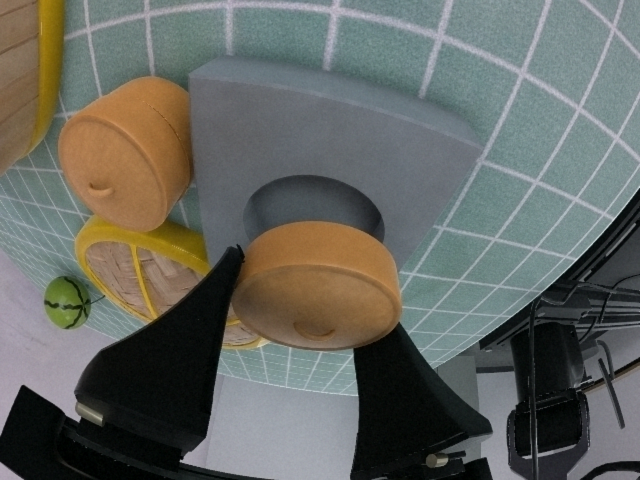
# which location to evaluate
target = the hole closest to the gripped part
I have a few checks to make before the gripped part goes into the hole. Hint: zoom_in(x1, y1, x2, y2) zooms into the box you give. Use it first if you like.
zoom_in(190, 110, 450, 370)
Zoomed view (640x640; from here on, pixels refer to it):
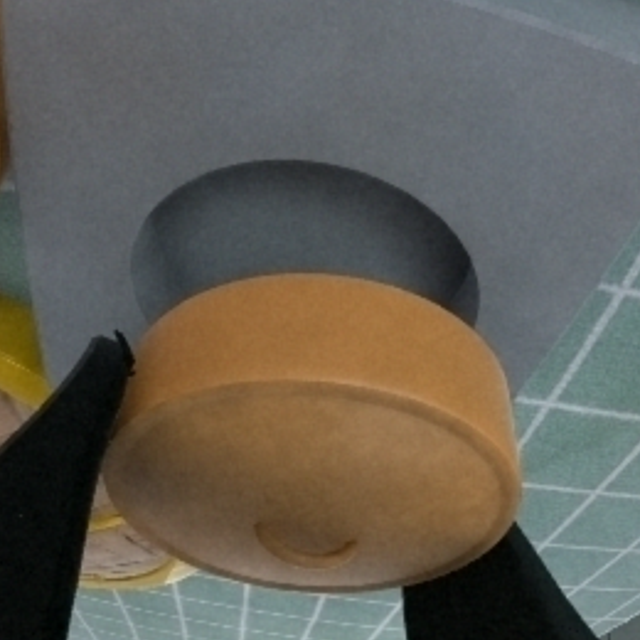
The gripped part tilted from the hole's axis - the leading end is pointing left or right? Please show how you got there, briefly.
Leading end at (316, 418)
20 mm back along its center line: (307, 528)
If it were straight, that would be at (301, 531)
The difference has a component of 5.5 px right
At about 6.93 px/mm, that's 5.5 / 6.93 = 0.8 mm
Its rear end leans asin(0.8 / 20) = 2° that way, so its leading end points left
Final answer: left
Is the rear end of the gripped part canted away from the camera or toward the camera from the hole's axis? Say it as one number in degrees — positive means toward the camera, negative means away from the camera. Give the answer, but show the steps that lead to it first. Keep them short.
If it were straight, the gripped part would be seen about 57° from end-on
It's seen about 53° from end-on
Its rear end leans 57 - 53 = 4° toward the camera, so its leading end points away from the camera
Final answer: +4
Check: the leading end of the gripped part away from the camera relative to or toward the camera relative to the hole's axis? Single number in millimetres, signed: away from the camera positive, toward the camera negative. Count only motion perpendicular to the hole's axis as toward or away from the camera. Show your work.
Leading end at (316, 418), hole at (301, 305)
Gap along the axis ≈ 21.5 mm
Pushed straight in, it lands at (329, 318)
Its miss has a component of 9.1 px away from the camera
Scale that way ≈ 3.71 px/mm
Offset = 9.1 / 3.71 = 2.5 mm
Final answer: +2.5
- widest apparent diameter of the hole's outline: 351 px
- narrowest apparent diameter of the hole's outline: 242 px
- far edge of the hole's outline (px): (289, 403)
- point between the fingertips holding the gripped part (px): (290, 452)
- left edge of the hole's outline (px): (130, 280)
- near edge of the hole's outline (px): (319, 161)
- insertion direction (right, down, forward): [0.11, -0.75, 0.66]
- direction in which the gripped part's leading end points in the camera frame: [0.06, -0.70, 0.71]
